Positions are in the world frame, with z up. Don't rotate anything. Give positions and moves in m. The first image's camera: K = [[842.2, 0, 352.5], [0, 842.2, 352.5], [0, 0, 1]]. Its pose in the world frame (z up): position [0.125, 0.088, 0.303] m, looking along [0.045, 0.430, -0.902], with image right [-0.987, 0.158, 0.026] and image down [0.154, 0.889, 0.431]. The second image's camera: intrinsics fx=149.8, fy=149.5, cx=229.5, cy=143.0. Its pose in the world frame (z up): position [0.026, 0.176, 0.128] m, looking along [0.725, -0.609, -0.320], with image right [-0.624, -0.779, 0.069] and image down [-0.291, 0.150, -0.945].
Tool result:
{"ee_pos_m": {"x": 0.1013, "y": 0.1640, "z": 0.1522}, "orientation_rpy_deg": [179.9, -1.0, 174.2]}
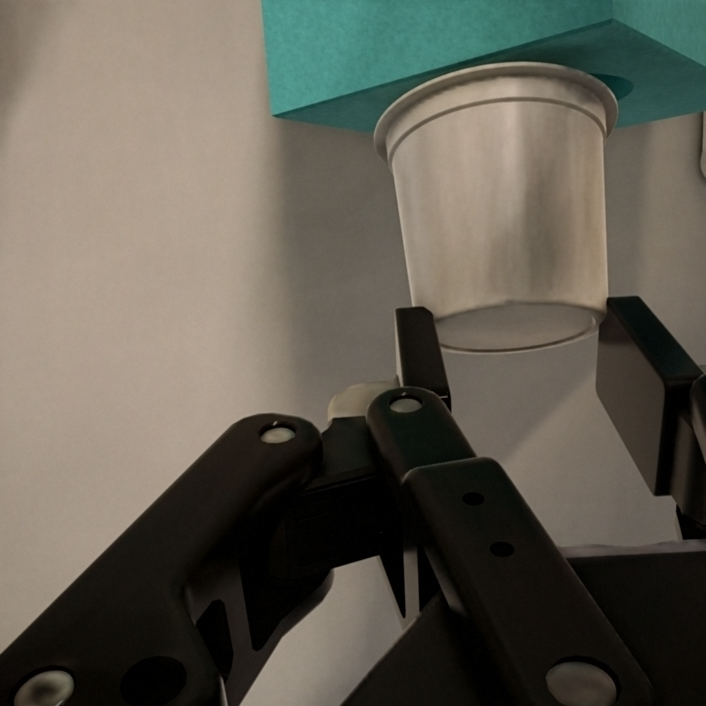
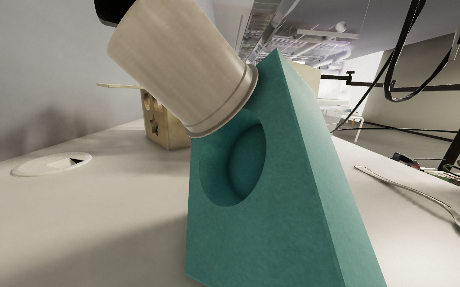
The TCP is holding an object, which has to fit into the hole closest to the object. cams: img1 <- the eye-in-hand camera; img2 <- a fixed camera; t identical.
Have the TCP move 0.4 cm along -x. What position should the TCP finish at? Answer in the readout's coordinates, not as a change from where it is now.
{"x": 0.0973, "y": 0.1640, "z": 0.1522}
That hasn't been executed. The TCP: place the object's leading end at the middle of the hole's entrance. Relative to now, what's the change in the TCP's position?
{"x": -0.0105, "y": 0.0008, "z": -0.0283}
